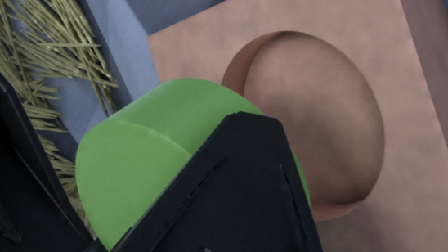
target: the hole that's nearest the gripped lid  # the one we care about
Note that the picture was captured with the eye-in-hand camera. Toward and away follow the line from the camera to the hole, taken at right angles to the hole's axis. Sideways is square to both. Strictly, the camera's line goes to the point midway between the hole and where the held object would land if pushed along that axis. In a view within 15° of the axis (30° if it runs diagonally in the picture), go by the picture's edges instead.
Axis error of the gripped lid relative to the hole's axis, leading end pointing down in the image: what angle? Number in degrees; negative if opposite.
-12
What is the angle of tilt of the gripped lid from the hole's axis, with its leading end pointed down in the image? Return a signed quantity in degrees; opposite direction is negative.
-12
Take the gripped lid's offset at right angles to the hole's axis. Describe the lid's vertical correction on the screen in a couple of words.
Move it up
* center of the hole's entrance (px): [292, 128]
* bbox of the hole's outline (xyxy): [217, 30, 384, 221]
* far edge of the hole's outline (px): [228, 159]
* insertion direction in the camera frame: [0.64, -0.23, 0.73]
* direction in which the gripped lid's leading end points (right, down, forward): [0.59, -0.44, 0.68]
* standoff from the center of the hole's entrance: 34.2 mm
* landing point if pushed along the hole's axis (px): [296, 135]
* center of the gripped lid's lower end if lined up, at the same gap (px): [213, 165]
